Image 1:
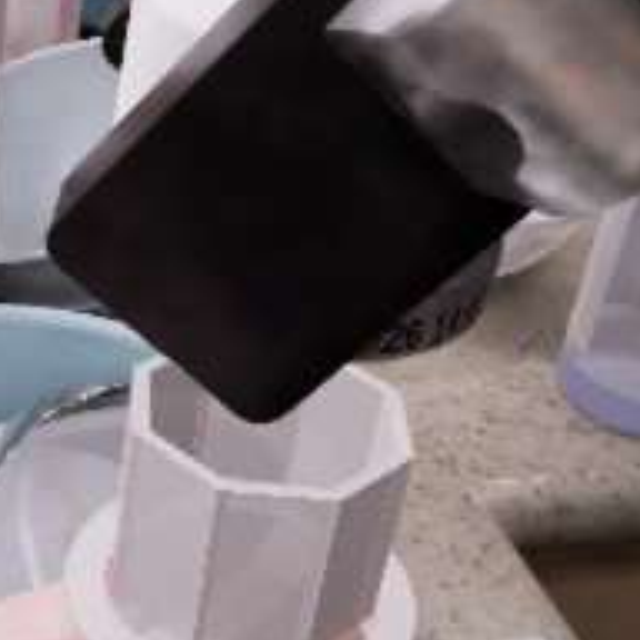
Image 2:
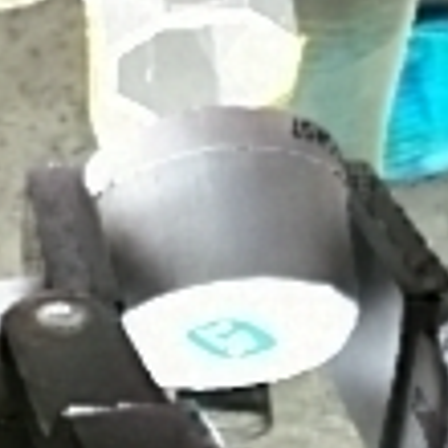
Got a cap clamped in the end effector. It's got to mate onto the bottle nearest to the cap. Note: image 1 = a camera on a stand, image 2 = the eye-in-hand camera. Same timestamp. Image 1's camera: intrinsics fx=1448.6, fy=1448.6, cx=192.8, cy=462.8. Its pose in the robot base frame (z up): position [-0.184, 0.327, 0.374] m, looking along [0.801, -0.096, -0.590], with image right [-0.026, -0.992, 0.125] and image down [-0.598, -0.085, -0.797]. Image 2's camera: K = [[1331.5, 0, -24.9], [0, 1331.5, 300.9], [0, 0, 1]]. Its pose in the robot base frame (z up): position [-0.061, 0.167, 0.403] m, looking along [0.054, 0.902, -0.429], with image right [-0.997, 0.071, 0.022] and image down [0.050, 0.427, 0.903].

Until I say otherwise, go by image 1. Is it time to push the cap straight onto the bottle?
Yes. It's lined up and straight, so push it straight on.
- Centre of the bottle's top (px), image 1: (271,409)
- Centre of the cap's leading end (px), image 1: (295,256)
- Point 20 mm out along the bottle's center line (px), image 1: (311,199)
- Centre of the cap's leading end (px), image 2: (209,175)
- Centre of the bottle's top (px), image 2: (197,71)
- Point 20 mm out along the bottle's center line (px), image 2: (212,209)
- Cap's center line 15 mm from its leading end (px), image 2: (224,285)
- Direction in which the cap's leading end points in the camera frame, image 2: [-0.04, -0.90, 0.43]
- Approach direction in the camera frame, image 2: [-0.02, -0.90, 0.43]
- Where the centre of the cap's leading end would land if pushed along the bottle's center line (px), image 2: (198,73)
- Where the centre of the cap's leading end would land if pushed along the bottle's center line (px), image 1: (266,410)
